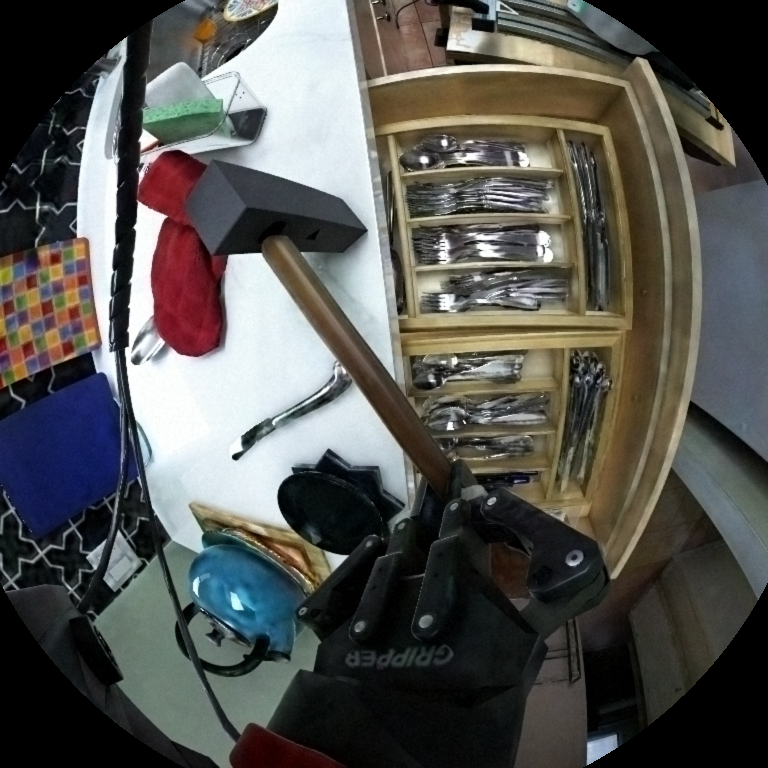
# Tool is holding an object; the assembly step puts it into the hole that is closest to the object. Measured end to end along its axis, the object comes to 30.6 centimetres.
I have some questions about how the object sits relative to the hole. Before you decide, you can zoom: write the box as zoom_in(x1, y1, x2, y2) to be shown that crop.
zoom_in(230, 200, 350, 320)
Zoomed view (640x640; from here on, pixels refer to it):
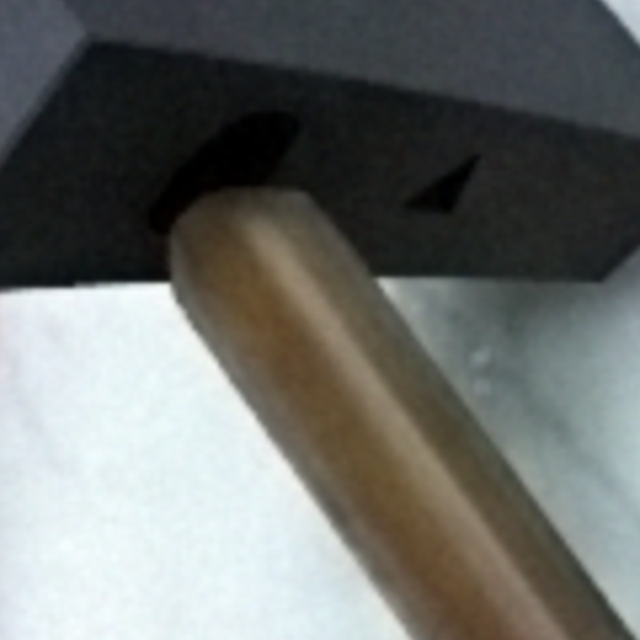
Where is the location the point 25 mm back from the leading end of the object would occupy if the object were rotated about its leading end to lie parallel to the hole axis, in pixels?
(354, 403)
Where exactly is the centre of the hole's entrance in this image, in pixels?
(223, 173)
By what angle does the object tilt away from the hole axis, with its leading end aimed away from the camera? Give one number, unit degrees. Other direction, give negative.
-1
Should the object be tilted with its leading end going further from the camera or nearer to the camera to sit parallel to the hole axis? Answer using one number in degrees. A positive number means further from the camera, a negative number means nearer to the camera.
1
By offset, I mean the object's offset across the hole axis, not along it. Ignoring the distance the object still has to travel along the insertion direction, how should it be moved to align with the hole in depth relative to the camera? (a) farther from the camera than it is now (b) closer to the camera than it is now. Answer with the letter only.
b
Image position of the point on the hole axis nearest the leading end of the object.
(236, 191)
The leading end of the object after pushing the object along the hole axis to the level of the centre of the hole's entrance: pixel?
(207, 200)
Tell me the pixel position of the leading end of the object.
(220, 218)
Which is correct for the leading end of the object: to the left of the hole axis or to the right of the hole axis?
Left
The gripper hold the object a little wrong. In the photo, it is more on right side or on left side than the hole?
Left side
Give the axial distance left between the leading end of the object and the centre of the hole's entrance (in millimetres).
2.6
